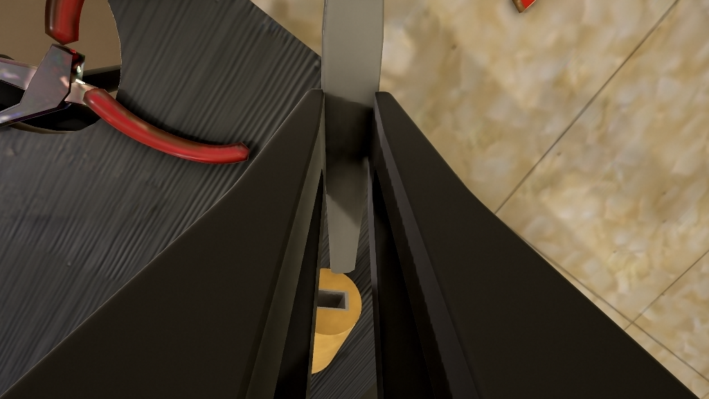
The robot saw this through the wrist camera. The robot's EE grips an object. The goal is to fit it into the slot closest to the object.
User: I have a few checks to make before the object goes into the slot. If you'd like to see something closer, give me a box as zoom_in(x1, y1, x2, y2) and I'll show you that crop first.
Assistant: zoom_in(240, 170, 420, 350)
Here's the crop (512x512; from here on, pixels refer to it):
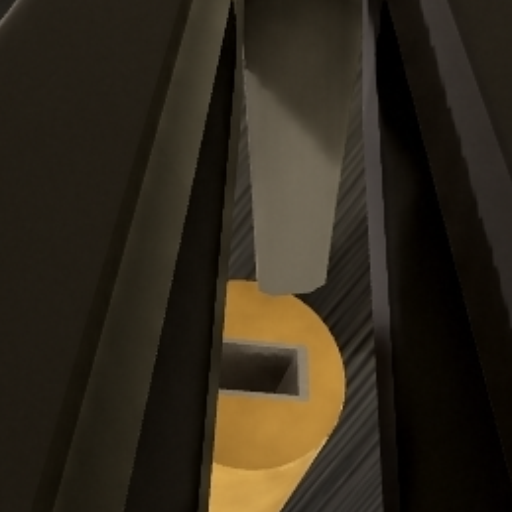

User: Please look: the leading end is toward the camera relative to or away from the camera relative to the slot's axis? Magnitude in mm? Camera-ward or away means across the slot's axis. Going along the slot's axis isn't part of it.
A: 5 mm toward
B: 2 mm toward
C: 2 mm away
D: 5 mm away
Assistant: B

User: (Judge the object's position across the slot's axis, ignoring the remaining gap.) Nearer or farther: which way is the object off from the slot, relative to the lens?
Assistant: Nearer

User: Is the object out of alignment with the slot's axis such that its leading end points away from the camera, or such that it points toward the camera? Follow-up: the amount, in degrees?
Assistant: 5° away

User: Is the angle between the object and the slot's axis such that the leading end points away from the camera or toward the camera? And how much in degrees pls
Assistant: 5° away

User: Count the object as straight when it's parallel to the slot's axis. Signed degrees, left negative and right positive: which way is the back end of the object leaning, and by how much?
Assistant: -12°

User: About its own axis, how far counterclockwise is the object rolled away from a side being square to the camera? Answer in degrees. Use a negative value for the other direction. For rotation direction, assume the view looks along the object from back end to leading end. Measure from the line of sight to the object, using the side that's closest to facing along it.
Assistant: 10

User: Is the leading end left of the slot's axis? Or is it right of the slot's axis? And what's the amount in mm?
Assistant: 1 mm right

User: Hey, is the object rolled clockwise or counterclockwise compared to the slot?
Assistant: counterclockwise

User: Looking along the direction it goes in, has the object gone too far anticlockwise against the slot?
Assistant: Yes

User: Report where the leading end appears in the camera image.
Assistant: (290, 287)

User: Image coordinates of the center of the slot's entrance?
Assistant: (248, 367)

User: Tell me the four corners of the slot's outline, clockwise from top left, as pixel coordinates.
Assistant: (198, 339), (297, 349), (298, 395), (195, 386)

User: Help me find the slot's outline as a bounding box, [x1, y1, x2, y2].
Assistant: [195, 339, 298, 395]

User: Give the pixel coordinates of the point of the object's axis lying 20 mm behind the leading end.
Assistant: (294, 178)

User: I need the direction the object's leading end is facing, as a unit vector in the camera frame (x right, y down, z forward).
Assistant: [-0.05, 0.72, 0.69]

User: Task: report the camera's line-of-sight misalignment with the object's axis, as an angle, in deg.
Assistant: 33

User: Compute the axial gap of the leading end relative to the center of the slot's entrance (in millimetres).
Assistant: 23

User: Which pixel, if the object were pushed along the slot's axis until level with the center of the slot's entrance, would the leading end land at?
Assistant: (248, 379)
